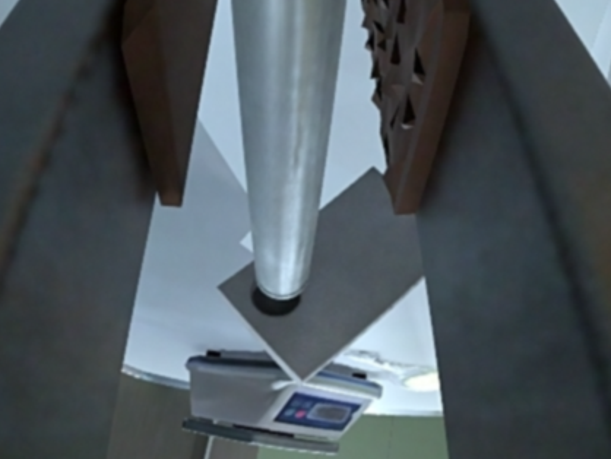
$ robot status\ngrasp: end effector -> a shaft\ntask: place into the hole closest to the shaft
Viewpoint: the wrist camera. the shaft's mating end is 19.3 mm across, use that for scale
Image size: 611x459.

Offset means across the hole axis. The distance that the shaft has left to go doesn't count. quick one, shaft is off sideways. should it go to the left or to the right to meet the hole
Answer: to the left
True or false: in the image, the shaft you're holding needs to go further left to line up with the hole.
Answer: True
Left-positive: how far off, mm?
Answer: -2.3 mm
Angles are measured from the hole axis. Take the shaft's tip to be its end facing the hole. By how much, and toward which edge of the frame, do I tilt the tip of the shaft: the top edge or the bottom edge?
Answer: 2° toward the top edge
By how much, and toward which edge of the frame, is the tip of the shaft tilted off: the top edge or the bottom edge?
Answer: 2° toward the bottom edge
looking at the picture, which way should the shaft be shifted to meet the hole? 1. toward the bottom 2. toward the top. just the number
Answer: 2
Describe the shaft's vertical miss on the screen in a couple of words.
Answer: Too far down
